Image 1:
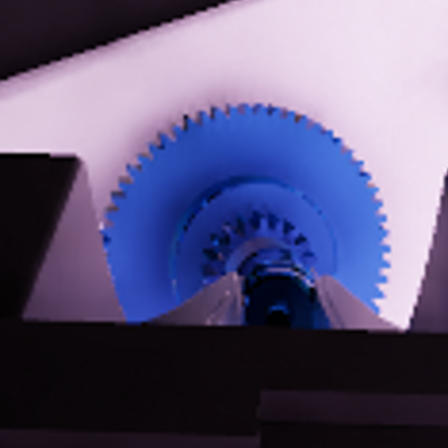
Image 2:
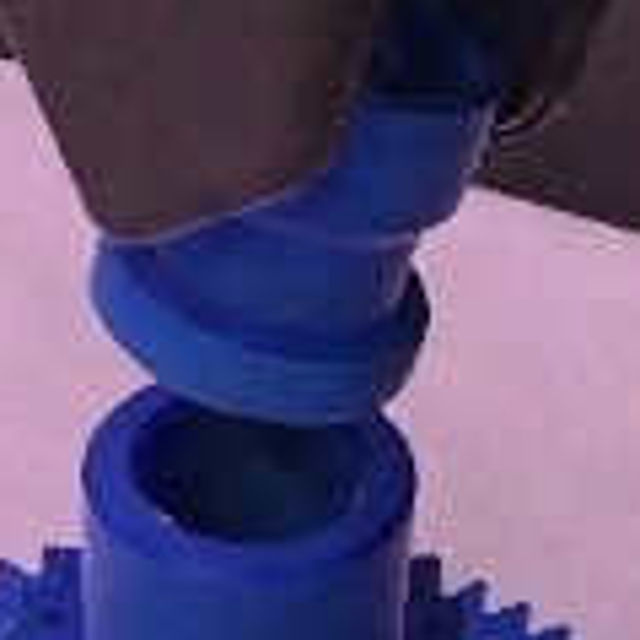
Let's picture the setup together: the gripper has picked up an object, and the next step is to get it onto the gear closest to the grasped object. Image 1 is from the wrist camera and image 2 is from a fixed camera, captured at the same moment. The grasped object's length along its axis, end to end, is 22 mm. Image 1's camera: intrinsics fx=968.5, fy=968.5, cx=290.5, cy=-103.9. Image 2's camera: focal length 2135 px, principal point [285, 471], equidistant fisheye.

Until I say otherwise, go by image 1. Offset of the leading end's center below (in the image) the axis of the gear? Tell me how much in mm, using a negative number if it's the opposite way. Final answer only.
+0.5

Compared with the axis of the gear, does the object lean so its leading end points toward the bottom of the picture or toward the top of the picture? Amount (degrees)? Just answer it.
8° down

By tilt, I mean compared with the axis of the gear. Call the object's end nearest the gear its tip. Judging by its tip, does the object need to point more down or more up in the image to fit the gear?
up

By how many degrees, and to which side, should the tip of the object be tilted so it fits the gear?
12° to the left
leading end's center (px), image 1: [279, 305]
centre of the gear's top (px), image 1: [272, 292]
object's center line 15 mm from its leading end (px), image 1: [278, 316]
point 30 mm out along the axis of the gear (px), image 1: [308, 341]
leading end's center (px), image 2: [249, 324]
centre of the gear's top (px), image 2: [250, 460]
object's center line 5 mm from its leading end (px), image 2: [281, 227]
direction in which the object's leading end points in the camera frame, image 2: [-0.28, 0.77, 0.58]
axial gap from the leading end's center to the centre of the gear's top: 7.2 mm
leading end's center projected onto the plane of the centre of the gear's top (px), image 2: [244, 454]
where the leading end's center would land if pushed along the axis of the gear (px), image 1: [272, 295]
